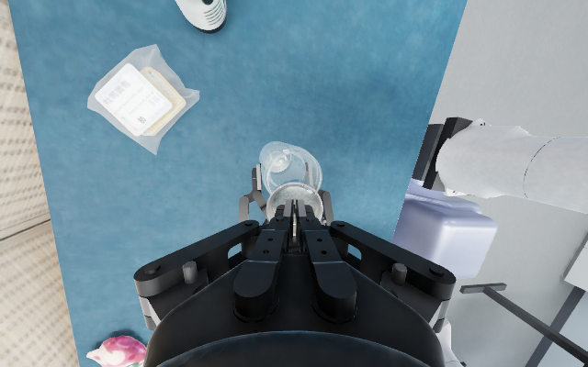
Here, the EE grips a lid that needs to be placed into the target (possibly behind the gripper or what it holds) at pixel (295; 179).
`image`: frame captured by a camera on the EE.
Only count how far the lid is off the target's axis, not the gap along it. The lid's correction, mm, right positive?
3.5 mm

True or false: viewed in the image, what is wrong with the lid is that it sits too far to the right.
False

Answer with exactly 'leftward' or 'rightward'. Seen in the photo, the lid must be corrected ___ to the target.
rightward

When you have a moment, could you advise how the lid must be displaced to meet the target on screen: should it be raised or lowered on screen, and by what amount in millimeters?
Raised, 19.5 mm

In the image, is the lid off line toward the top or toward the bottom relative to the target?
Toward the bottom

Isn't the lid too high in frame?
No

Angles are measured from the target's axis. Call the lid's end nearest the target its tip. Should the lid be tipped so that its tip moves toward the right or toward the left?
Its tip should move toward the left.

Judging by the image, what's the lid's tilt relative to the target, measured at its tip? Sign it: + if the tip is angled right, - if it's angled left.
12°
